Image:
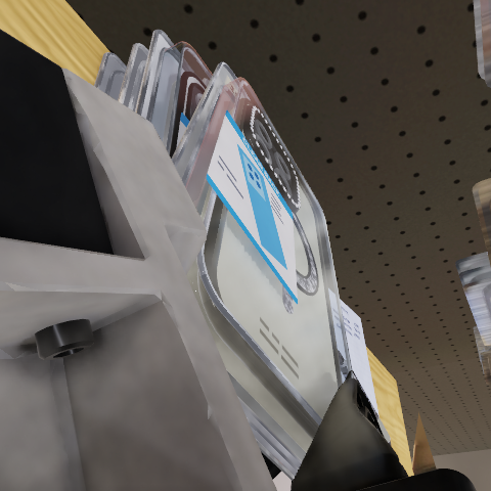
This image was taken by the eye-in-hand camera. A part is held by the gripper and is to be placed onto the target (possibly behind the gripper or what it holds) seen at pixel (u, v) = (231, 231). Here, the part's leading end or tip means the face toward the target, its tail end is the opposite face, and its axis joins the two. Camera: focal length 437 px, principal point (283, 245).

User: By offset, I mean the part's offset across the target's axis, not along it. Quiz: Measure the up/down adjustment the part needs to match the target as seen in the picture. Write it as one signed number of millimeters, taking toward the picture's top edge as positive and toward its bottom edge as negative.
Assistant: +1.3 mm

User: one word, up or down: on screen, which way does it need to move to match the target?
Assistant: up

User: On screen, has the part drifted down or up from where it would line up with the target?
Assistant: Down

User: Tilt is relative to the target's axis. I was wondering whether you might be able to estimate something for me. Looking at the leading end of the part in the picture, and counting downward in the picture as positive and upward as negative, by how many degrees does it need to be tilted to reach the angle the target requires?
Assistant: -6.9°

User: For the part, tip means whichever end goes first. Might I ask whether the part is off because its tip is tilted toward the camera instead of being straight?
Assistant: Yes

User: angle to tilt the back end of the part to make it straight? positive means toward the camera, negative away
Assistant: +4.6°

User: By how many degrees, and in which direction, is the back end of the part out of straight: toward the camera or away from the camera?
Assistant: 4.6°, away from the camera
